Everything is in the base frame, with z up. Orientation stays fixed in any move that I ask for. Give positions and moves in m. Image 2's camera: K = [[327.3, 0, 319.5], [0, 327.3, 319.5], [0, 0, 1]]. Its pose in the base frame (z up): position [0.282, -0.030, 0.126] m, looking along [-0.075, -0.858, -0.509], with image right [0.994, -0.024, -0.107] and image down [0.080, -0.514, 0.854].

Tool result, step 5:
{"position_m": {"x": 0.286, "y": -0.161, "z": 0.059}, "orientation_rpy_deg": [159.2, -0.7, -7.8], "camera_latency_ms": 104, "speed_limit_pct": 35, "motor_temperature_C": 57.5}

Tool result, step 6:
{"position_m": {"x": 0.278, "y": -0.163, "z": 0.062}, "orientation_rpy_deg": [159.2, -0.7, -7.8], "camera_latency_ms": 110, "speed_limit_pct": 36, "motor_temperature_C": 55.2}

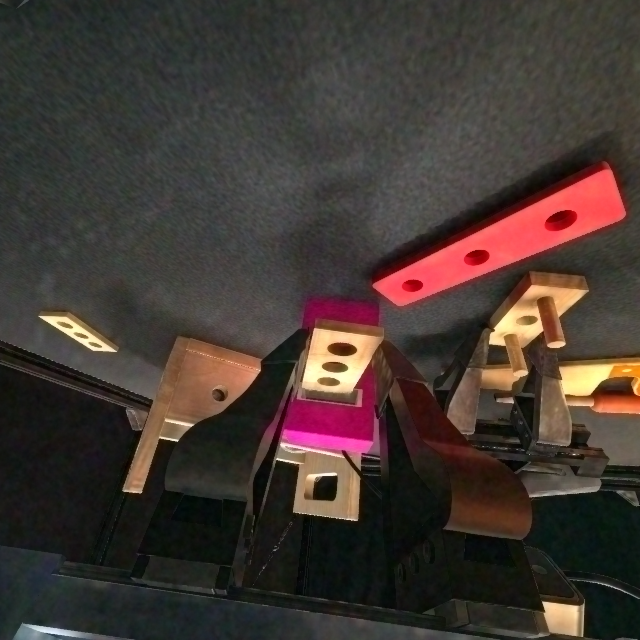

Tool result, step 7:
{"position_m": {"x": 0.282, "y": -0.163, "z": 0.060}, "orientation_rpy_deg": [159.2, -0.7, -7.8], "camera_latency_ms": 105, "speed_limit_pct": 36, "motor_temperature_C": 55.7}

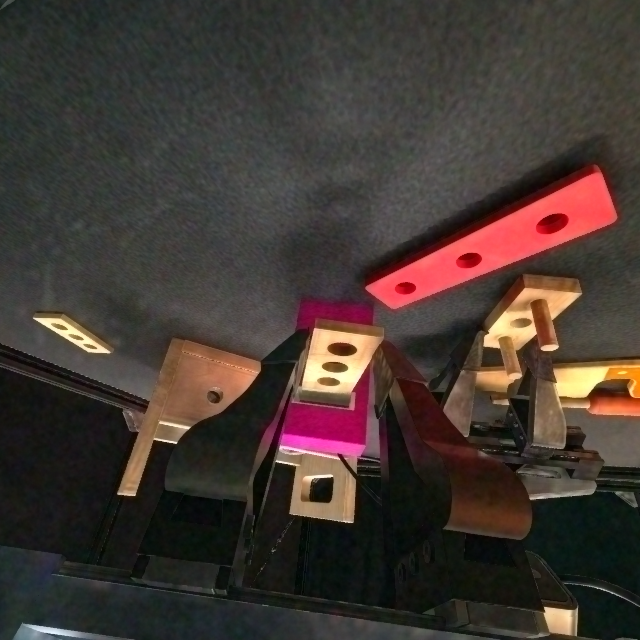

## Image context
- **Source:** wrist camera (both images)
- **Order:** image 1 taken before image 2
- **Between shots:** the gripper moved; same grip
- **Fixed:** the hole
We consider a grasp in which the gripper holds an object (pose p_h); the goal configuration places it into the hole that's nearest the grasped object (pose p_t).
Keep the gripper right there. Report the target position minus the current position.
{"x": 0.000, "y": 0.000, "z": 0.000}

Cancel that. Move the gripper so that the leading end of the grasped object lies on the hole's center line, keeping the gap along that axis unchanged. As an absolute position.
{"x": 0.280, "y": -0.163, "z": 0.066}
